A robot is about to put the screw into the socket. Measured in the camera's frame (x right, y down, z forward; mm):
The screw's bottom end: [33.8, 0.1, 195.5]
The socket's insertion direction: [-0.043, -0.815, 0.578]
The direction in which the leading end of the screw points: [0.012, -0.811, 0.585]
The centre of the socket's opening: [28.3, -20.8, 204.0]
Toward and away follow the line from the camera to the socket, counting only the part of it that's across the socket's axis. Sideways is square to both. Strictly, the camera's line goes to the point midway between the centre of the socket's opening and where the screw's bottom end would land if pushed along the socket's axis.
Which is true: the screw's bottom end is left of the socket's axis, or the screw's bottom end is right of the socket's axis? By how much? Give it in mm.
3.3 mm right

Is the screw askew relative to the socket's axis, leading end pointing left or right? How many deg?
3° right

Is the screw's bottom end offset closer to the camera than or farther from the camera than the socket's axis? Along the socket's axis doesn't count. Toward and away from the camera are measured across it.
Farther

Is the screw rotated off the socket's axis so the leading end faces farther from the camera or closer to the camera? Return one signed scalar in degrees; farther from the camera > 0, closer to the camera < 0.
+1
